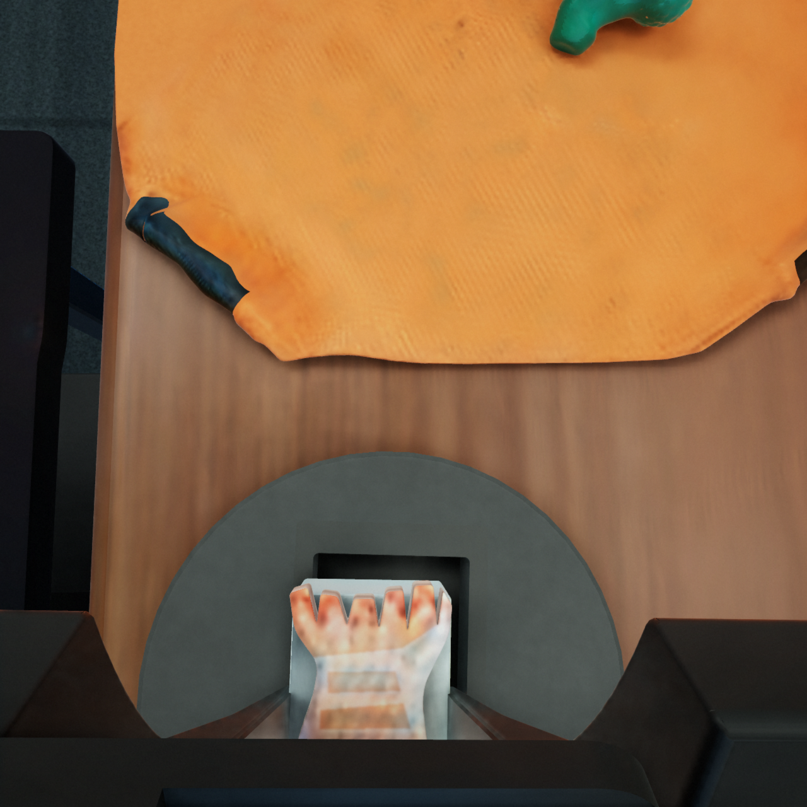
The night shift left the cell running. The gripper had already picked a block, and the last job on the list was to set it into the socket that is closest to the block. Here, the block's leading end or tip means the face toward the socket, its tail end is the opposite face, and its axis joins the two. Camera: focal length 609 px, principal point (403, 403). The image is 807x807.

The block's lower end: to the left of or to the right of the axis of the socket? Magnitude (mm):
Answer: Left, 4.8 mm
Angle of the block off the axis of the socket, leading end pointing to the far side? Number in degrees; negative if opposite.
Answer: 0
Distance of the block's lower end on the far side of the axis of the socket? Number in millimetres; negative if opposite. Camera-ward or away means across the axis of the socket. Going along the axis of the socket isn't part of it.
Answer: +2.9
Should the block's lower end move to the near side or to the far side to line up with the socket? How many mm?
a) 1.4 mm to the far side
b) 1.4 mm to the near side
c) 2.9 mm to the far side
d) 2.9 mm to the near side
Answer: d
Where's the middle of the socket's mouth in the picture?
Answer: (387, 697)
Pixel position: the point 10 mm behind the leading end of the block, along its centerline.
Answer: (368, 728)
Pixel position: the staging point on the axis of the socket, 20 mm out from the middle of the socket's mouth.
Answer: (389, 728)
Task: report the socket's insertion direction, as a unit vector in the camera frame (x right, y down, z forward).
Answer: [-0.06, 0.12, 0.99]
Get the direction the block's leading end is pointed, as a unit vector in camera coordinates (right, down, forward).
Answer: [-0.05, 0.11, 0.99]
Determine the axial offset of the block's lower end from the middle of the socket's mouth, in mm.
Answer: 1.2 mm
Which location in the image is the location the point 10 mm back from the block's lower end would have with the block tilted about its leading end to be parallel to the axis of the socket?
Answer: (368, 727)
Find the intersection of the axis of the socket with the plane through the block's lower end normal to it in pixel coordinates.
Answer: (387, 698)
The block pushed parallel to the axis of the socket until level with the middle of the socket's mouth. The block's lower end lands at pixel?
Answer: (368, 710)
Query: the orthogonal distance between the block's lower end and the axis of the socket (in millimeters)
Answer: 5.7 mm
